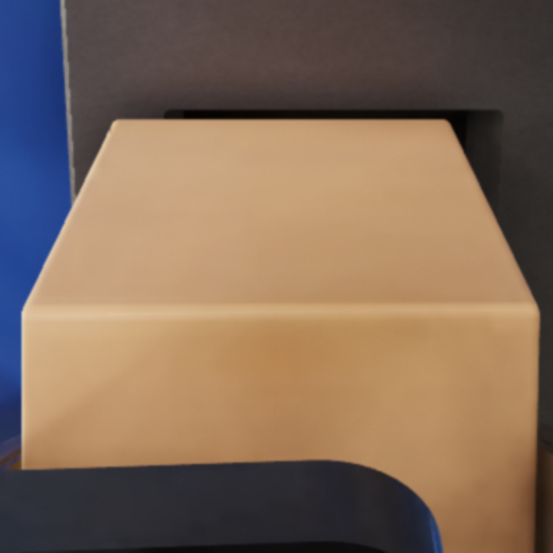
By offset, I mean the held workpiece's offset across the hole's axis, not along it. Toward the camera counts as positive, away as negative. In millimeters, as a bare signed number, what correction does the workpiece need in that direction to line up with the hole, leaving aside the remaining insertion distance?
-3.8
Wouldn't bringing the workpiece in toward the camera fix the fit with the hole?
No
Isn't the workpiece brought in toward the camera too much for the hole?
Yes
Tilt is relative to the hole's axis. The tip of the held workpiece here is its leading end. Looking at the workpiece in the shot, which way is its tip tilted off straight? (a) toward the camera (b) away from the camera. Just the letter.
b
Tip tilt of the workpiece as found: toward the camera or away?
As found, the tip is tilted 11° away from the camera.
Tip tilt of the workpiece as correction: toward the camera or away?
As correction, the tip should be tilted 11° toward the camera.
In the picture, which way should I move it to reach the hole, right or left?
right
